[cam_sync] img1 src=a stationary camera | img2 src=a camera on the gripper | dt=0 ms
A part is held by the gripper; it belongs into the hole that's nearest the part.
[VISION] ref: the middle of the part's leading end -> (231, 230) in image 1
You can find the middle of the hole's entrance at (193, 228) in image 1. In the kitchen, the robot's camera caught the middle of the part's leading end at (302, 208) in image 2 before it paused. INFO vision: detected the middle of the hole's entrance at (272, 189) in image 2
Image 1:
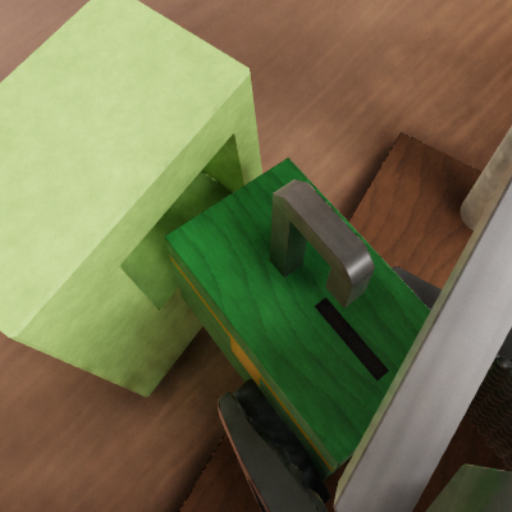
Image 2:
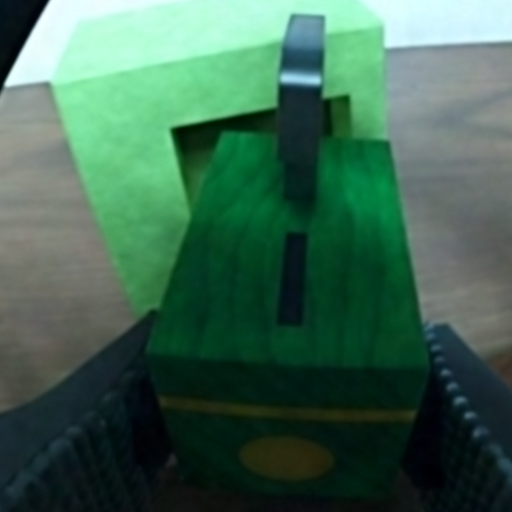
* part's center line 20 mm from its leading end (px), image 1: (284, 294)
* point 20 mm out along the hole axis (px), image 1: (263, 276)
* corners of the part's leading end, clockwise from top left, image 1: (163, 235), (288, 156), (282, 227), (181, 296)
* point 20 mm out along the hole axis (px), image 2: (292, 250)
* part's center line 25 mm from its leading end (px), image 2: (296, 293)
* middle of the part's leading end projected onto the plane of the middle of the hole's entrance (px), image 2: (294, 188)
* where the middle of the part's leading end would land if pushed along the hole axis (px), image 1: (207, 214)
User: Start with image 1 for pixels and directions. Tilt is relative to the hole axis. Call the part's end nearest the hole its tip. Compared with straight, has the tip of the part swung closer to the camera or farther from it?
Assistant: farther
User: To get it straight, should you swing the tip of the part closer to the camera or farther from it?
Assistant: closer
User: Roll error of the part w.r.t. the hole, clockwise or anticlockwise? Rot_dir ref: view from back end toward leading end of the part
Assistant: clockwise
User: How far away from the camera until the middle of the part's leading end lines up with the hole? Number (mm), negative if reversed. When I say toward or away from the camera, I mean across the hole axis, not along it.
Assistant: -2.0
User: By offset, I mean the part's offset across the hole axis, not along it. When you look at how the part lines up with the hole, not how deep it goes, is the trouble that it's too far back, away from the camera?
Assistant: Yes
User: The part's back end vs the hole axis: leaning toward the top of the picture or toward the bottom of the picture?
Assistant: down
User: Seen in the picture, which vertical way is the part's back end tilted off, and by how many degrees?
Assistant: Down, 15°
